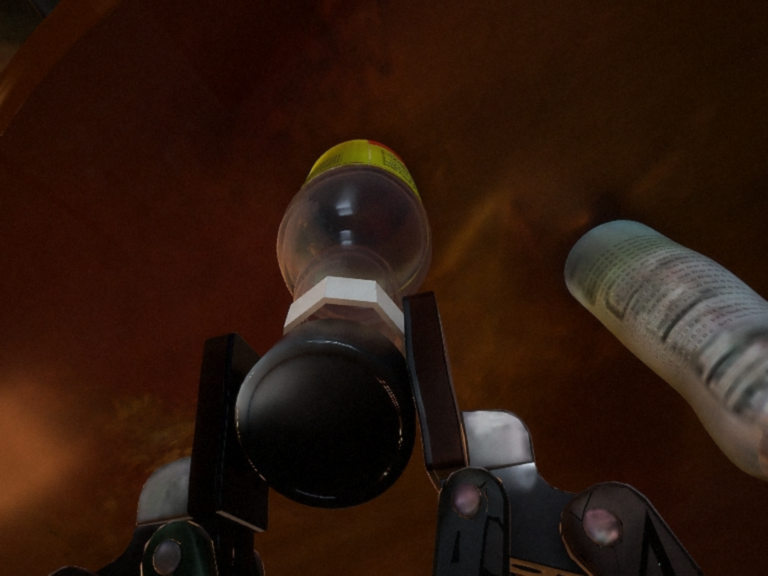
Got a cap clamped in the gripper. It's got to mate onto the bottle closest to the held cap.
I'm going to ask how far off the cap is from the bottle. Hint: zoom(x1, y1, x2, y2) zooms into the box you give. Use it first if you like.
zoom(240, 240, 490, 490)
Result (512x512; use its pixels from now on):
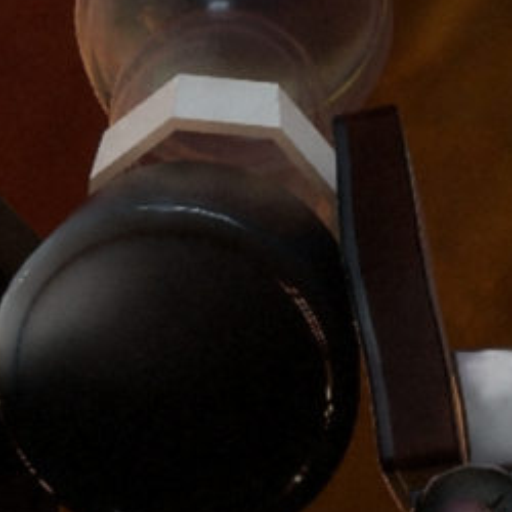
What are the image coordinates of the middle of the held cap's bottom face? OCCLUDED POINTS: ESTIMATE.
(198, 314)
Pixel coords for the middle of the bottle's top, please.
(212, 239)
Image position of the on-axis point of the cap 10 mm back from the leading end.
(183, 352)
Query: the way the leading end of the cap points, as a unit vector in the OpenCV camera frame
[0.07, -0.20, 0.98]
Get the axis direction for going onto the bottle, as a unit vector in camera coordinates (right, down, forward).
[-0.03, -0.35, 0.94]
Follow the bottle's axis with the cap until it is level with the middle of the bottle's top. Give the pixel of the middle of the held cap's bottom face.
(200, 292)
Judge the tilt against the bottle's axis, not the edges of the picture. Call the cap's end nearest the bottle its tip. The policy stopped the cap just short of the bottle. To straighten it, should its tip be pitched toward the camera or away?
Its tip should be pitched toward the camera.
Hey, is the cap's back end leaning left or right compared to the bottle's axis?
Left
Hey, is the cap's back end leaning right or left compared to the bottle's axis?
Left
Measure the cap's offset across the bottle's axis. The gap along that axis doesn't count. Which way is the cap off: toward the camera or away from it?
Away from the camera, 6.7 mm.
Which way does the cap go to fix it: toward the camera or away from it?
Toward the camera, 6.7 mm.
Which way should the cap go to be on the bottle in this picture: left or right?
right
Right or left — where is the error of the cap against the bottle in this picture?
Left
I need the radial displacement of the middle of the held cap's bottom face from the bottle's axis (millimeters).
6.7
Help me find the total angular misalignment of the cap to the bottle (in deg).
11
